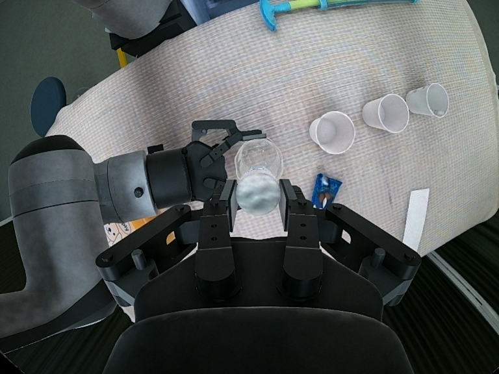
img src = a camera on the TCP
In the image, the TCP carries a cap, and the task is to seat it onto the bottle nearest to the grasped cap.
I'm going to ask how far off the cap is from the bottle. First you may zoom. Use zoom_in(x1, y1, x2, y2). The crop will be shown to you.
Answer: zoom_in(210, 130, 310, 230)
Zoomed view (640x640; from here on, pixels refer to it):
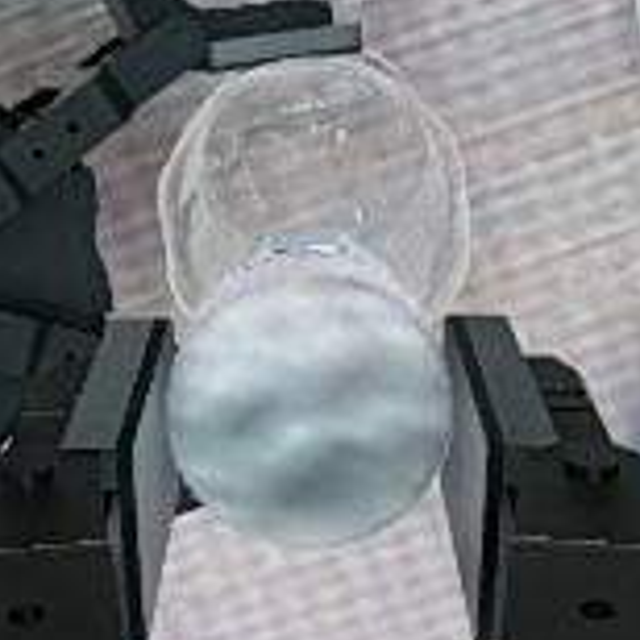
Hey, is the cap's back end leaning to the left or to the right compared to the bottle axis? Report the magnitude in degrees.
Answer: right, 1°
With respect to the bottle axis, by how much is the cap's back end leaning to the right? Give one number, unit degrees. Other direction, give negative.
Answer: +1
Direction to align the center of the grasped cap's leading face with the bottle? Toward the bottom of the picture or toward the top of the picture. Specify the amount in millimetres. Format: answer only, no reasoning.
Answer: down, 2.8 mm
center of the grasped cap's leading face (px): [309, 378]
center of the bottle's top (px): [312, 331]
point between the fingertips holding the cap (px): [309, 417]
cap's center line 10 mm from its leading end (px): [309, 402]
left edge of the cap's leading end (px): [177, 377]
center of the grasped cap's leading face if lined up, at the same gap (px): [309, 401]
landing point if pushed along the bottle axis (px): [311, 312]
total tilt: 1°
